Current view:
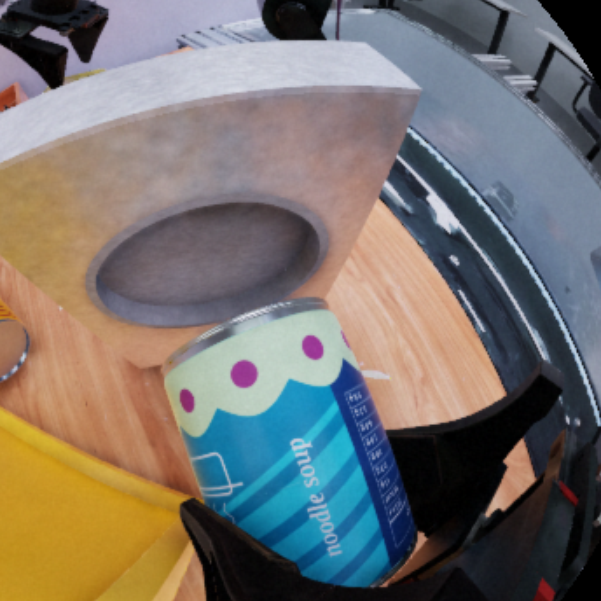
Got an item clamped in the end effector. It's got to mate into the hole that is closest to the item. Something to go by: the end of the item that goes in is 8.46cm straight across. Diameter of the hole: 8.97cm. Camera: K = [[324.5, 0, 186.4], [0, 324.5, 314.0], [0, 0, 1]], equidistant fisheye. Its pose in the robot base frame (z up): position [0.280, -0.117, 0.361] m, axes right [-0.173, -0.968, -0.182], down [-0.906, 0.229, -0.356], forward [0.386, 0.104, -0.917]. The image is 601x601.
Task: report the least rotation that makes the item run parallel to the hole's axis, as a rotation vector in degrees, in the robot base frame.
[0, 1, -8]
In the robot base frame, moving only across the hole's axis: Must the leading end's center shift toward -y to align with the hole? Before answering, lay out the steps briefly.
Move to the right ≈ -8.0 mm, along [0.00, -1.00, 0.03]
Move further from the camera ≈ -33.1 mm, along [0.00, -0.03, -1.00]
y: -8.0 × -1.0 + -33.1 × -0.03 = 9.0 mm
Final answer: no
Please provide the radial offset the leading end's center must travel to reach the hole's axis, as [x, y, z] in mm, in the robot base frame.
[0.0, 9.0, 32.8]
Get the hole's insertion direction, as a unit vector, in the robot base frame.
[1.00, 0.00, 0.00]
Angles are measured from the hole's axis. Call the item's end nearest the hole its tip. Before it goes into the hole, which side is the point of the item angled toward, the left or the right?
It's angled toward the left.
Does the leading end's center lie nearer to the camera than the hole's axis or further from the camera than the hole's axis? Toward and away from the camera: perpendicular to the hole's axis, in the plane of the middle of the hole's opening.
further
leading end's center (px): [246, 343]
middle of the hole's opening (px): [211, 280]
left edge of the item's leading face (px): [162, 374]
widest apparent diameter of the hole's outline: 228 px
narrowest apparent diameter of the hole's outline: 114 px
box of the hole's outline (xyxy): [95, 202, 319, 325]
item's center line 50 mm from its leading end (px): [285, 443]
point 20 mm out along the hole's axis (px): [222, 327]
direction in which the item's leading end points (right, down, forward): [-0.31, -0.87, 0.38]
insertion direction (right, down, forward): [-0.17, -0.91, 0.39]
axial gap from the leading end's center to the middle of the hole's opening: 18.8 mm
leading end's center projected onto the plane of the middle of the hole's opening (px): [237, 306]
